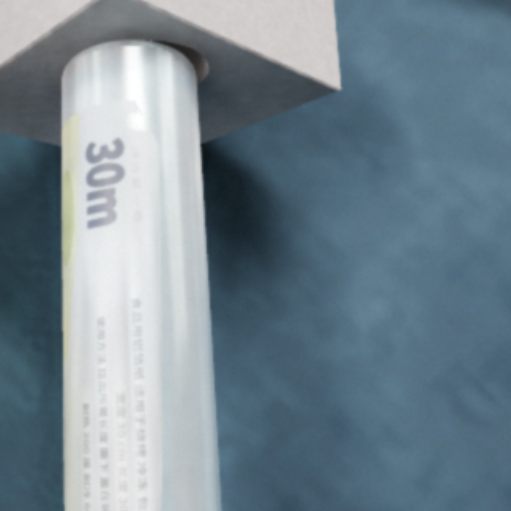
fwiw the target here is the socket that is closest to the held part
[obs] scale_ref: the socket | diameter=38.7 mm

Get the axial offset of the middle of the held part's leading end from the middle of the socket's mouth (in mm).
1.7
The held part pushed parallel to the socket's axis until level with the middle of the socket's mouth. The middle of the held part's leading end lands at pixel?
(128, 68)
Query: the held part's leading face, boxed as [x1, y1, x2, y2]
[63, 36, 194, 105]
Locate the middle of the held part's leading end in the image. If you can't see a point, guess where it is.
(129, 73)
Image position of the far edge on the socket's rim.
(141, 100)
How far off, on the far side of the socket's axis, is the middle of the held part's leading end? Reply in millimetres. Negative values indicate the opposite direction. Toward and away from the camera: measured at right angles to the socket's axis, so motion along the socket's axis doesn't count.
-3.6
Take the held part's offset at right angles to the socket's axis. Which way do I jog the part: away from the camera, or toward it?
away
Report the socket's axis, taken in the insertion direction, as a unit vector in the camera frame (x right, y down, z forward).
[-0.04, -0.99, 0.14]
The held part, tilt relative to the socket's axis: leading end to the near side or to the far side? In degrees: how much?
5.0° to the far side
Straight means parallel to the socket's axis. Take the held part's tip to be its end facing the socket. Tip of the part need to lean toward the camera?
Yes
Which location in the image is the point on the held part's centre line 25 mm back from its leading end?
(131, 155)
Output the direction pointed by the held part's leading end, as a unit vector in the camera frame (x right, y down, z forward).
[-0.04, -0.97, 0.23]
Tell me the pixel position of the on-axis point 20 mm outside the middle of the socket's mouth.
(144, 139)
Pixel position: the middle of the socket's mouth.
(141, 73)
